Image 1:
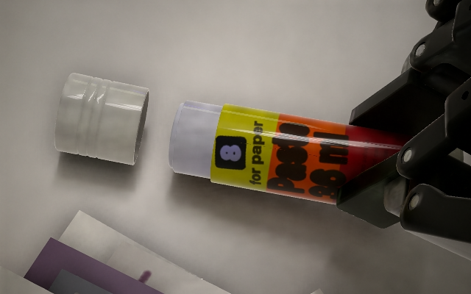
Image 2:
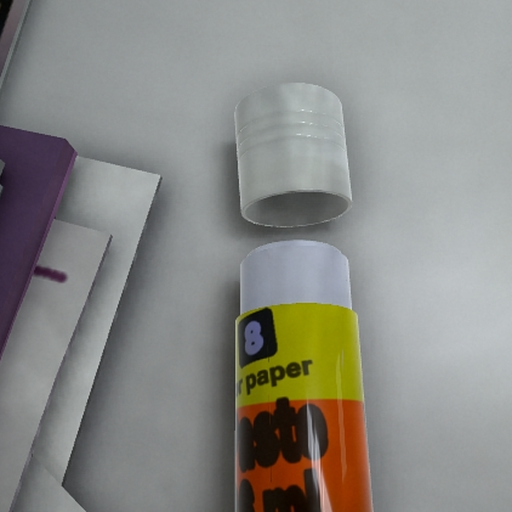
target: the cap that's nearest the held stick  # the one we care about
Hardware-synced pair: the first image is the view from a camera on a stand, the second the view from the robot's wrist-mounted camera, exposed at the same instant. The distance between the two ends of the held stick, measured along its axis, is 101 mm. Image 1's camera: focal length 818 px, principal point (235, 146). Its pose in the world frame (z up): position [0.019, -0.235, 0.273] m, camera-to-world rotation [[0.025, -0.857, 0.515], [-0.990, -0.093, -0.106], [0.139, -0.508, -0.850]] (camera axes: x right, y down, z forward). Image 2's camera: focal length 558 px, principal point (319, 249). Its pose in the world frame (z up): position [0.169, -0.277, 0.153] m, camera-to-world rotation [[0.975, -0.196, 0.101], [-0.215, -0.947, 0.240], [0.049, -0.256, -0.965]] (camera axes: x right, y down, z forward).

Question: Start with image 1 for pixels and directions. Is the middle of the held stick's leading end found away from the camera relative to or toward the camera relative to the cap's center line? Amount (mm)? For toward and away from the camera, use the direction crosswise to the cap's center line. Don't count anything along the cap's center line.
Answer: Toward, 3 mm
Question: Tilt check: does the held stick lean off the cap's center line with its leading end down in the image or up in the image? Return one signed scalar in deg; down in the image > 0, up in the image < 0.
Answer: 1
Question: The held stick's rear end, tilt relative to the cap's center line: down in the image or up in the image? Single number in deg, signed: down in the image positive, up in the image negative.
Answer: -1
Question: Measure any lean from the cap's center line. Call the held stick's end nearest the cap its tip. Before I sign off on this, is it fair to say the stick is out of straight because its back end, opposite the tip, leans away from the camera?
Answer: No
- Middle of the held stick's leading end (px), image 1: (175, 135)
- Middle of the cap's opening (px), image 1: (141, 126)
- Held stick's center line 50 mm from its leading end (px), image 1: (310, 159)
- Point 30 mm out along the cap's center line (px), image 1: (221, 142)
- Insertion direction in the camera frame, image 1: [-0.98, -0.20, -0.04]
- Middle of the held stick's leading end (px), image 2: (294, 257)
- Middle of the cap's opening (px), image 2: (297, 210)
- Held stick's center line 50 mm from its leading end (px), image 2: (302, 472)
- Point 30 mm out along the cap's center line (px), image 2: (307, 325)
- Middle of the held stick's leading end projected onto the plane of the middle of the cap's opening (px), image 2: (290, 208)
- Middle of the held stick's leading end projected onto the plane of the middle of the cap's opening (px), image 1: (140, 128)
